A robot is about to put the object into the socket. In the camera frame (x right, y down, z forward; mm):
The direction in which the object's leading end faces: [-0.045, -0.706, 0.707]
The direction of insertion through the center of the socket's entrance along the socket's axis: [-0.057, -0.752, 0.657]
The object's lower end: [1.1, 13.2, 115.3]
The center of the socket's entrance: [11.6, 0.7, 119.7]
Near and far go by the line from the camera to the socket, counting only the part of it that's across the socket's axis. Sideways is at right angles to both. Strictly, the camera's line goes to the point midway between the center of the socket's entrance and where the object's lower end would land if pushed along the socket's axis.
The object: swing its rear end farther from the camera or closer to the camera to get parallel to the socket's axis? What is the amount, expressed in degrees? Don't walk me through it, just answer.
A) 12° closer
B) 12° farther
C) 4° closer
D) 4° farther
D
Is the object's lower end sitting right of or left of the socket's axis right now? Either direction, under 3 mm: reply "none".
left
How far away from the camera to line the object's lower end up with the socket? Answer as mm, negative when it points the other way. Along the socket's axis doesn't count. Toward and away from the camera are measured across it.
-4
